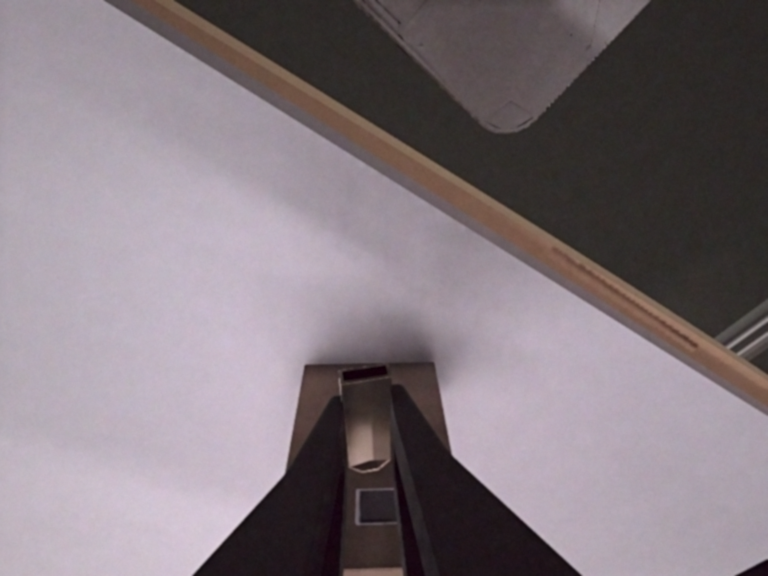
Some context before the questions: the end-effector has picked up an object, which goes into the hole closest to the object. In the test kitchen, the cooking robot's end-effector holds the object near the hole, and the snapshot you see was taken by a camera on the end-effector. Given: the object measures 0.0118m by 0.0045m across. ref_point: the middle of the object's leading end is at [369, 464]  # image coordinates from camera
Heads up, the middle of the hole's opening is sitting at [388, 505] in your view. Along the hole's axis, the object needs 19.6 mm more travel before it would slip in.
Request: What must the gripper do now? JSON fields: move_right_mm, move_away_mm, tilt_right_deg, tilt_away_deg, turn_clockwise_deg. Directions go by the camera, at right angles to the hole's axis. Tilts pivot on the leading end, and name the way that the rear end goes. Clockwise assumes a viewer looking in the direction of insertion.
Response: {"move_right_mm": 5.4, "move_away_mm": 0.0, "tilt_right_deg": 1, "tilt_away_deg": 5, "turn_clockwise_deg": 9}
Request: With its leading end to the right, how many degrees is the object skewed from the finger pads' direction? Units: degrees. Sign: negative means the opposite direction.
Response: 0
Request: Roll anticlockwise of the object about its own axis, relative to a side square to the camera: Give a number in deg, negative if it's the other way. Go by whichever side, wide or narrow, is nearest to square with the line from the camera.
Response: +7
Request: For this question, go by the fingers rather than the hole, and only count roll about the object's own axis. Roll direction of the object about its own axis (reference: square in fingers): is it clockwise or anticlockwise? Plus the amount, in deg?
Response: 8 degrees anticlockwise
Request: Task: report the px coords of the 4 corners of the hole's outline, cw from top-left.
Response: [359, 490], [415, 489], [418, 521], [358, 523]
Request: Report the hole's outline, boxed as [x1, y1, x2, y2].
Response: [358, 489, 418, 523]
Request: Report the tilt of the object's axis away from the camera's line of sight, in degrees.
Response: 31
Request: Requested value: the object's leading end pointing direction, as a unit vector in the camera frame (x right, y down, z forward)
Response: [0.01, 0.80, 0.60]
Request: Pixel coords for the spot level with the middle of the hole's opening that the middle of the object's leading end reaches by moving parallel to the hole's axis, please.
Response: [370, 506]
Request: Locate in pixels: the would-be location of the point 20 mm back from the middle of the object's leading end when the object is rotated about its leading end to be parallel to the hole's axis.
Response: [367, 414]
